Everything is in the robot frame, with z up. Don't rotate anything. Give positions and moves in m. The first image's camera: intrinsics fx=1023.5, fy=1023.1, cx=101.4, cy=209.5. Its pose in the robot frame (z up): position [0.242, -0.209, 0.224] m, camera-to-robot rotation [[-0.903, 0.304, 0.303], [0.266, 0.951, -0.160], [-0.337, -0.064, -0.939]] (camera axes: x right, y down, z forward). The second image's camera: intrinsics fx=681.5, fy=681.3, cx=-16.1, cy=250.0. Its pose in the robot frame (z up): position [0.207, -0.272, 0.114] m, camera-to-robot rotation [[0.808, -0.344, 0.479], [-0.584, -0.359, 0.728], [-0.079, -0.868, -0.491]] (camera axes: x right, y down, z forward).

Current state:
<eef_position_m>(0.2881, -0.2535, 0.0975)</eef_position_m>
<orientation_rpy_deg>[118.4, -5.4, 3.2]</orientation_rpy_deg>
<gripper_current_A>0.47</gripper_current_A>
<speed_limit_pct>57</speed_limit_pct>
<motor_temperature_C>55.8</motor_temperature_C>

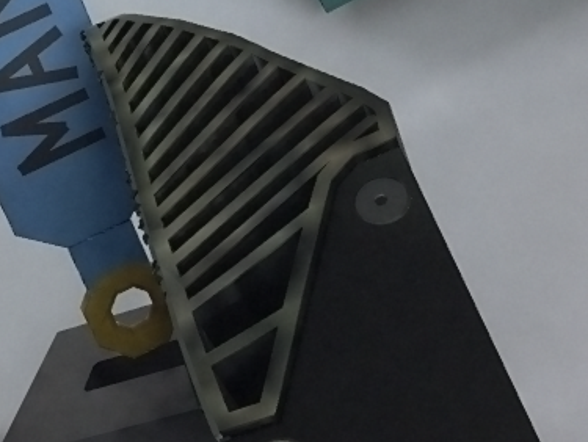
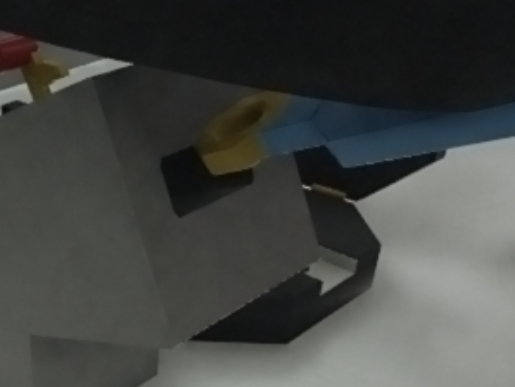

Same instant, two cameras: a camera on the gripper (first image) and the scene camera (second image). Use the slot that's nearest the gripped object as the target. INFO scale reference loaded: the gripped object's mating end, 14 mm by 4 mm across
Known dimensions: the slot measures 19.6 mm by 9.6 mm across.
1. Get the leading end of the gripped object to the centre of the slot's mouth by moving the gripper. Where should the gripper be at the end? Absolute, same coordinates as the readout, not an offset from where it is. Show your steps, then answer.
Now at (0.2881, -0.2535, 0.0975)
Move by (0.0036, 0.0019, -0.0064)
x: 0.2881 + 0.0036 = 0.2917
y: -0.2535 + 0.0019 = -0.2516
z: 0.0975 - 0.0064 = 0.0911
Answer: (0.2917, -0.2516, 0.0911)
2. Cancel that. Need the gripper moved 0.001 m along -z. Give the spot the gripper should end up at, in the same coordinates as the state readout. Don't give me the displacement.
(0.2881, -0.2535, 0.0965)
